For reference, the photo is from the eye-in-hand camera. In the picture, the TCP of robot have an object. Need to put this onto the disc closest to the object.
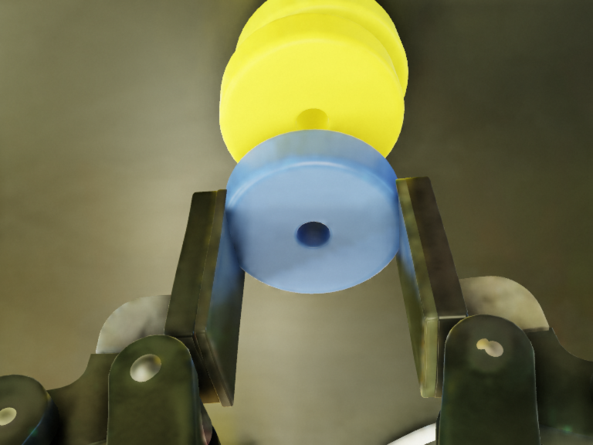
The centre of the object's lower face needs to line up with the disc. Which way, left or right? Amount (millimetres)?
1.9 mm right

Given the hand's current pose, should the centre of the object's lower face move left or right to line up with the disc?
Right

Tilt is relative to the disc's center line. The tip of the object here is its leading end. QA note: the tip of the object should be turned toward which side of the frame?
Left

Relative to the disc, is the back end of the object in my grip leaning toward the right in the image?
No

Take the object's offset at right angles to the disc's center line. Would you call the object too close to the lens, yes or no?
No

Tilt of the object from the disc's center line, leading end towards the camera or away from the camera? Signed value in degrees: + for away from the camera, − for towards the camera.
+1
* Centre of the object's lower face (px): (312, 199)
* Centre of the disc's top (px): (312, 123)
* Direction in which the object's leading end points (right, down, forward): [0.00, -0.67, 0.75]
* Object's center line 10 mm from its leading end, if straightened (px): (316, 232)
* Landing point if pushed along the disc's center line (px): (311, 190)
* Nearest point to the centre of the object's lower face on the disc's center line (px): (313, 132)
